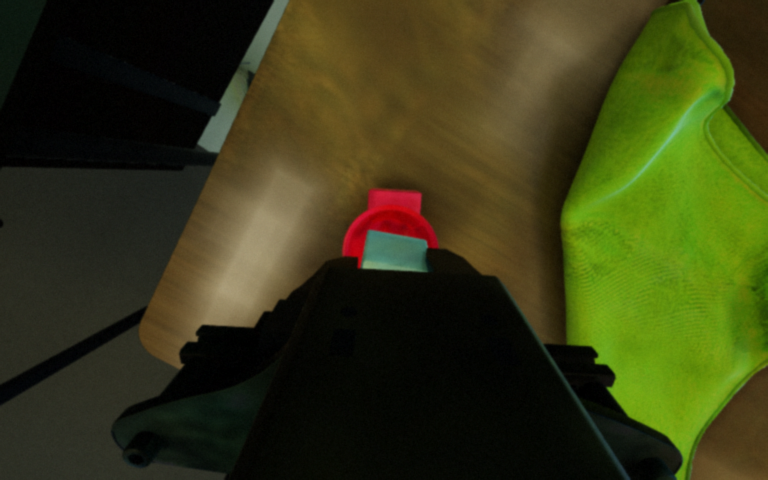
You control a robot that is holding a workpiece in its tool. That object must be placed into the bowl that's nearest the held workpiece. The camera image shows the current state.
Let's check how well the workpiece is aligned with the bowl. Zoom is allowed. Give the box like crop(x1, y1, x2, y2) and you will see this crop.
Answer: crop(310, 130, 500, 320)
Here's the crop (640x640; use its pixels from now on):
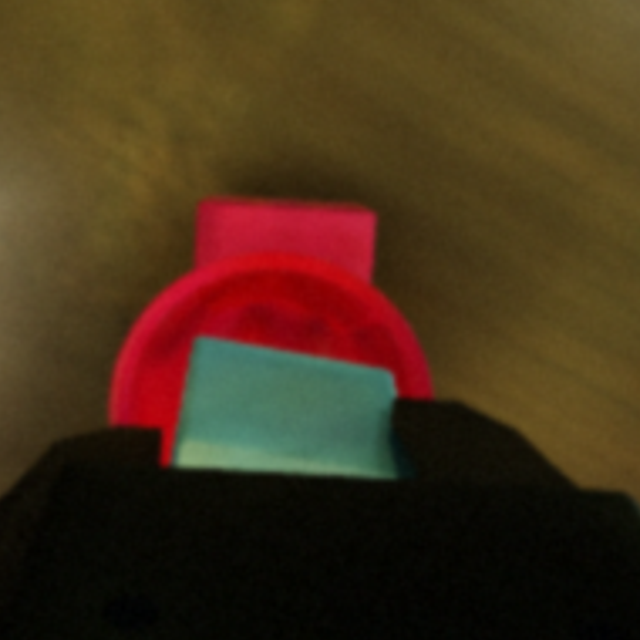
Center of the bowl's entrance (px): (271, 414)
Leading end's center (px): (273, 436)
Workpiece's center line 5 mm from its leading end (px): (273, 459)
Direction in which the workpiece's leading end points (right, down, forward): [0.02, -0.46, 0.89]
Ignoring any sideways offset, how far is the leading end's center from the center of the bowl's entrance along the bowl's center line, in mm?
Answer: Can't tell exactly when looking along the axis: about 16 to 33 mm. A look from the side would settle it.
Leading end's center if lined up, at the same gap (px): (272, 472)
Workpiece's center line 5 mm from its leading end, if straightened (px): (273, 447)
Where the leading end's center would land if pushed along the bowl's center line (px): (272, 385)
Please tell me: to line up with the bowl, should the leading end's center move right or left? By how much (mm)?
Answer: 0 mm
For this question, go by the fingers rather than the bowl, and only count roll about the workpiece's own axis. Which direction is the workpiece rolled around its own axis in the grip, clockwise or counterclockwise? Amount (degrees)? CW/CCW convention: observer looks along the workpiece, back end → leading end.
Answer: Clockwise, 8 degrees
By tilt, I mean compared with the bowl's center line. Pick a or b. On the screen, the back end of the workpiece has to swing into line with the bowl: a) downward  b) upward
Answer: b
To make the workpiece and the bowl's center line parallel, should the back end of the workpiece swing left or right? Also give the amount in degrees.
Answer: 0 degrees
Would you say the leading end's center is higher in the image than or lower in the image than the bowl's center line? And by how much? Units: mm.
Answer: Higher, 4 mm
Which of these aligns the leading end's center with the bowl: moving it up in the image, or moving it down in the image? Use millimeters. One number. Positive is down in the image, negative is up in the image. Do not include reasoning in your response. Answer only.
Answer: +4
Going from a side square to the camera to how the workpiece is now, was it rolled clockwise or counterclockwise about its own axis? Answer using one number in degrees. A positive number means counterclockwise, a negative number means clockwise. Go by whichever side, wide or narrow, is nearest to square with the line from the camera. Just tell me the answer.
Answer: -12
